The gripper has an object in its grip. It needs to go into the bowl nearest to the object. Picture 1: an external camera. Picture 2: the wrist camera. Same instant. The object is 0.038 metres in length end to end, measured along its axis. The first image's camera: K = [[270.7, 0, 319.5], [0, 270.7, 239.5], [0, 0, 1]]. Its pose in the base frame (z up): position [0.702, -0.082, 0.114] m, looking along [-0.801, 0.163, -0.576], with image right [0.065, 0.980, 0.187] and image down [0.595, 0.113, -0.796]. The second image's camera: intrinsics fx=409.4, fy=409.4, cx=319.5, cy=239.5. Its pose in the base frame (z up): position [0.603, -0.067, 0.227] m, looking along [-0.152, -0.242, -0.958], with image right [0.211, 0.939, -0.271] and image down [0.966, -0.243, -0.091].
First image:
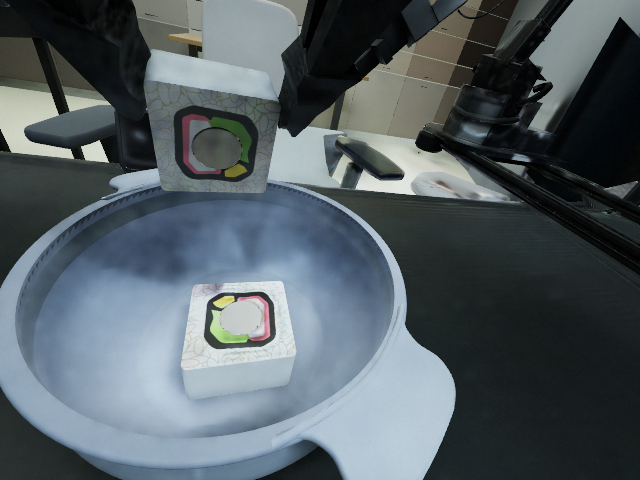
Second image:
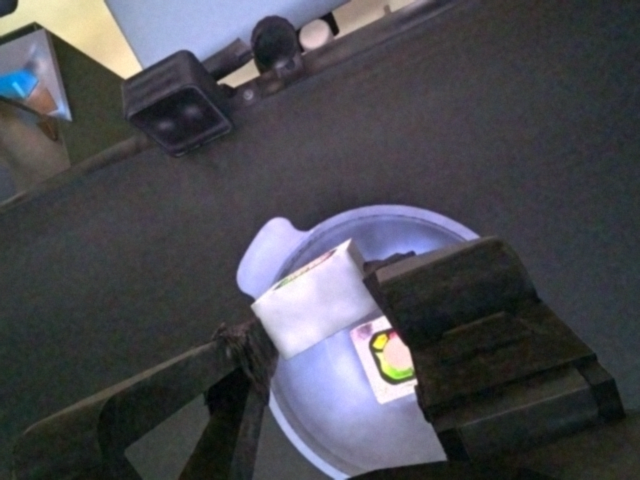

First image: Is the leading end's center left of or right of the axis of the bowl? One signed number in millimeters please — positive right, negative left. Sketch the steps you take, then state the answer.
Leading end at (215, 174), bowl at (240, 249)
Gap along the axis ≈ 12.6 mm
Pushed straight in, it lands at (216, 201)
Its miss has a component of 23.1 px left
Scale that way ≈ 2.7 px/mm
Offset = 23.1 / 2.7 = 8.6 mm
Answer: -8.6

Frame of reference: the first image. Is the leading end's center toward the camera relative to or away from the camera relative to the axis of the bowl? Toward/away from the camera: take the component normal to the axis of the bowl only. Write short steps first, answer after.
Leading end at (215, 174), bowl at (240, 249)
Gap along the axis ≈ 12.6 mm
Pushed straight in, it lands at (216, 201)
Its miss has a component of 47.4 px away from the camera
Scale that way ≈ 1.43 px/mm
Offset = 47.4 / 1.43 = 33.1 mm
Answer: away

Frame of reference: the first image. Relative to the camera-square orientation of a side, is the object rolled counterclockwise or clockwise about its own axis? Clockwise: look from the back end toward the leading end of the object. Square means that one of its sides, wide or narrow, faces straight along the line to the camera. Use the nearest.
counterclockwise

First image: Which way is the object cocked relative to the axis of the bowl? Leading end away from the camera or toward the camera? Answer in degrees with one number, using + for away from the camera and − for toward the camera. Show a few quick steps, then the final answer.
If it were straight, the object would be seen about 65° from end-on
It's seen about 52° from end-on
Its back end leans 65 - 52 = 13° toward the camera, so its leading end points away from the camera
Answer: 13

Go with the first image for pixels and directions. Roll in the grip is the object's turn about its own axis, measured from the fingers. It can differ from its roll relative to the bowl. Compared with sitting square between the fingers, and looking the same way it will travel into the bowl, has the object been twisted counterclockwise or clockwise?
counterclockwise

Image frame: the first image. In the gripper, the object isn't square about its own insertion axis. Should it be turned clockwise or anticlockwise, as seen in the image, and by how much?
clockwise, 8°

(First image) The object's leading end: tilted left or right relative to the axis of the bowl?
left
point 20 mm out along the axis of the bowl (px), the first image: (241, 199)
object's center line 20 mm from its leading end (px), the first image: (215, 129)
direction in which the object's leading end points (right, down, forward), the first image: [-0.29, 0.63, 0.72]
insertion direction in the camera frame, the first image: [-0.19, 0.80, 0.58]
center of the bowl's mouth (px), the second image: (384, 347)
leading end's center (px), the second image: (327, 283)
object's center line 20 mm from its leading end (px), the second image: (320, 294)
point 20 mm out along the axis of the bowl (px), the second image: (378, 355)
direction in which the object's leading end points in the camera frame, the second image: [0.13, -0.10, 0.99]
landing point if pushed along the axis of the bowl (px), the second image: (334, 282)
